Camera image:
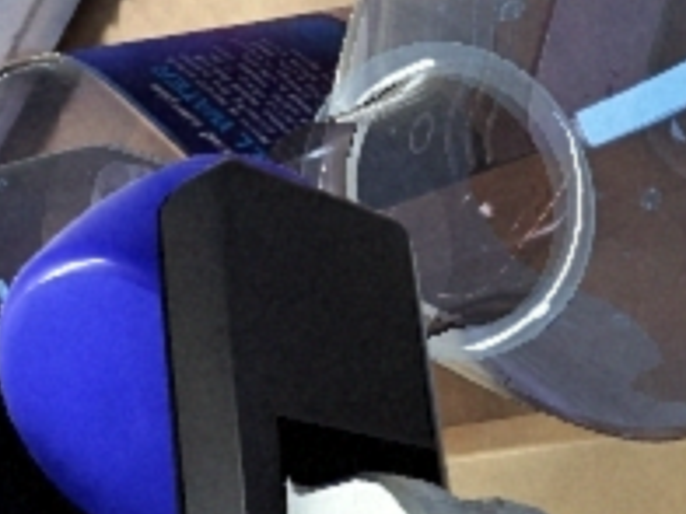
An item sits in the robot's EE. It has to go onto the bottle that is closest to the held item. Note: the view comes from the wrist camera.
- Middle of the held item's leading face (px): (257, 297)
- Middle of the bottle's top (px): (341, 242)
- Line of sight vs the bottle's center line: 34.6 degrees
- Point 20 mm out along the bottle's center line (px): (212, 292)
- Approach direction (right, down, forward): [0.61, -0.22, 0.76]
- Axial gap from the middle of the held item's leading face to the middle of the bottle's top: 0.72 cm
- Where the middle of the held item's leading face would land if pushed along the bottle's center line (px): (300, 279)
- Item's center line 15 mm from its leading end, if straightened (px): (155, 339)

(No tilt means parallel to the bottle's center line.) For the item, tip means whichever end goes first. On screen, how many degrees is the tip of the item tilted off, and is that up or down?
12.0°, up

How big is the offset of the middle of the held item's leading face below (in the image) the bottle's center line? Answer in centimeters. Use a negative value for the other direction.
+0.19

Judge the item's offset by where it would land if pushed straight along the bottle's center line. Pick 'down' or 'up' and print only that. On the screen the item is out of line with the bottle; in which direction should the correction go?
up

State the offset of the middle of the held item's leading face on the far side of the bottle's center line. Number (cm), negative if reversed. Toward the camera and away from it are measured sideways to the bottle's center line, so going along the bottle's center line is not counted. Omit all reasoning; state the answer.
+0.60
